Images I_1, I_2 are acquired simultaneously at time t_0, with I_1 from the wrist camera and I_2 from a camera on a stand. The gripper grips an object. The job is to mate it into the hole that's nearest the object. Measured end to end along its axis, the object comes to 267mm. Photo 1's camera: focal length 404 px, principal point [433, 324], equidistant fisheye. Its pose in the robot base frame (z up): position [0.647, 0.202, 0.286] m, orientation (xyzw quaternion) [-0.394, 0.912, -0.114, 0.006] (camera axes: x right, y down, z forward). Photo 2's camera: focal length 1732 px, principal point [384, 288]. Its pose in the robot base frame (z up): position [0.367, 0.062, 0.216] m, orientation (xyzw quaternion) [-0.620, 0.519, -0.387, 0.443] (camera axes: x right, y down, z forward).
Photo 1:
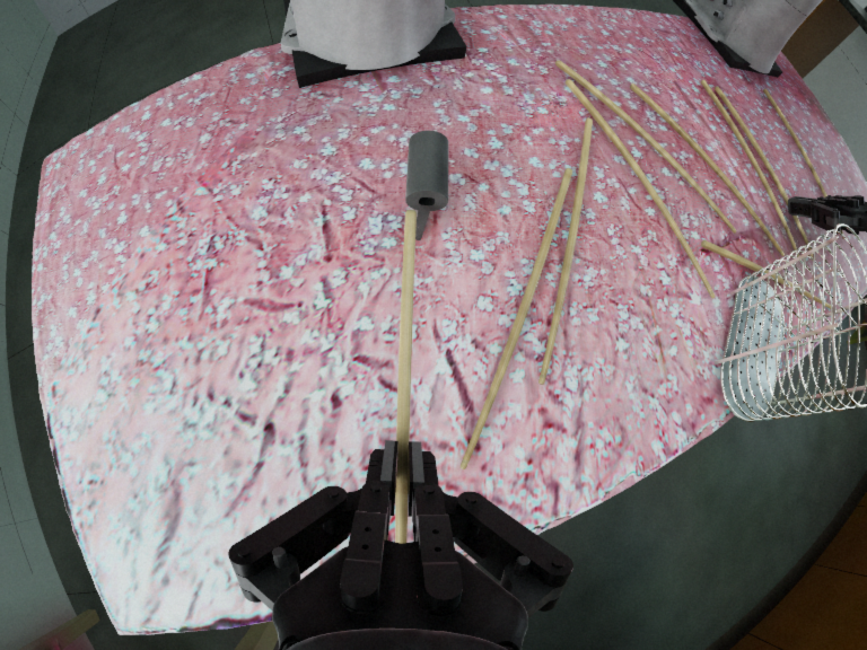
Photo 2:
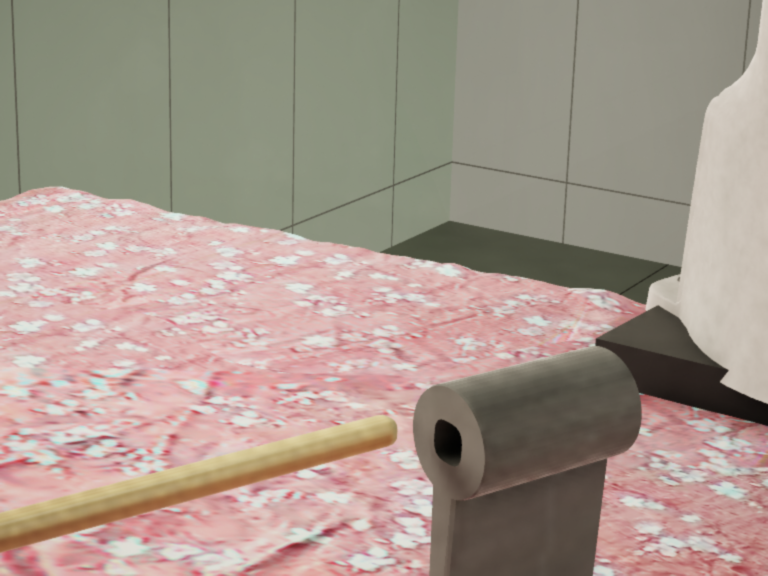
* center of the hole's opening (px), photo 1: [426, 201]
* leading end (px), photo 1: [411, 210]
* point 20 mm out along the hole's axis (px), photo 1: [426, 229]
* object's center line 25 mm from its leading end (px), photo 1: [409, 247]
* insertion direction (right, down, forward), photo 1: [0.02, -0.98, 0.21]
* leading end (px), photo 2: [393, 428]
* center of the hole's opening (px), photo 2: [447, 442]
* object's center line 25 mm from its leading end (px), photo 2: [301, 452]
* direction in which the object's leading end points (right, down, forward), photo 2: [0.81, -0.17, 0.56]
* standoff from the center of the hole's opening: 8 mm
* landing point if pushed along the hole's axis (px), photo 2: [422, 420]
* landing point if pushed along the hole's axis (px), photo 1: [411, 199]

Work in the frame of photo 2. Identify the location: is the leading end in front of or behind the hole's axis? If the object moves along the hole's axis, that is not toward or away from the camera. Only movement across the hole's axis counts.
behind

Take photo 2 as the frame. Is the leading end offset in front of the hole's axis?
no
